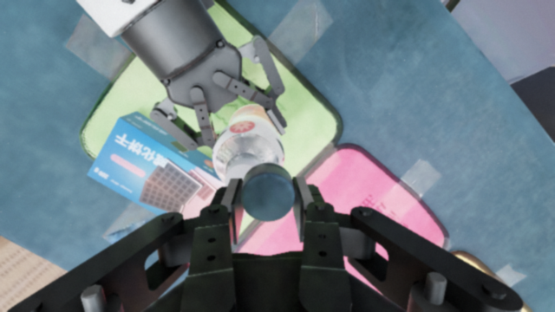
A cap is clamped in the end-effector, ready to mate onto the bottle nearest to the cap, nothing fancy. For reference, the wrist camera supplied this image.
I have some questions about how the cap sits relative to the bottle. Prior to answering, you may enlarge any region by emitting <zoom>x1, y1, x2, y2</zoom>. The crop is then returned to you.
<zoom>190, 110, 320, 240</zoom>
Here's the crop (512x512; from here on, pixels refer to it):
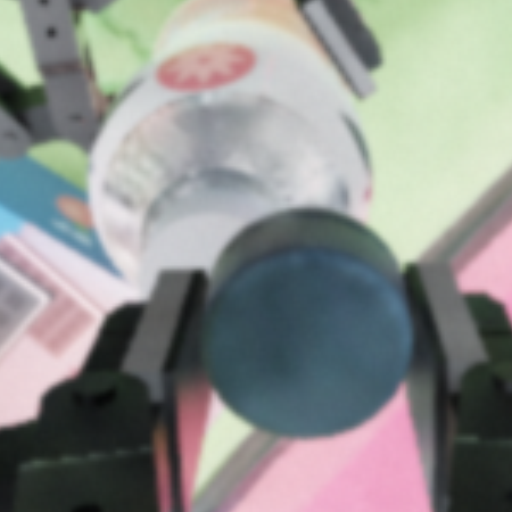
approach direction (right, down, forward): [-0.04, -0.29, 0.95]

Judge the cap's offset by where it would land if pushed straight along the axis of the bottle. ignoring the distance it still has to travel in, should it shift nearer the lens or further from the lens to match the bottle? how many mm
further from the lens, 8.3 mm

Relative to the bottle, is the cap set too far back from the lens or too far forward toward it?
Too far forward toward the lens, 8.3 mm.
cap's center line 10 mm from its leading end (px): (306, 327)
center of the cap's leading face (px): (306, 300)
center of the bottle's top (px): (212, 283)
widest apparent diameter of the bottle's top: 149 px
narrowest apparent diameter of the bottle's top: 137 px
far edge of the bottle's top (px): (206, 351)
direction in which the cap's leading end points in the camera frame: [-0.04, -0.29, 0.95]
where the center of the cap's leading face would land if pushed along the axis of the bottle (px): (305, 249)
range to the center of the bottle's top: 18.9 cm
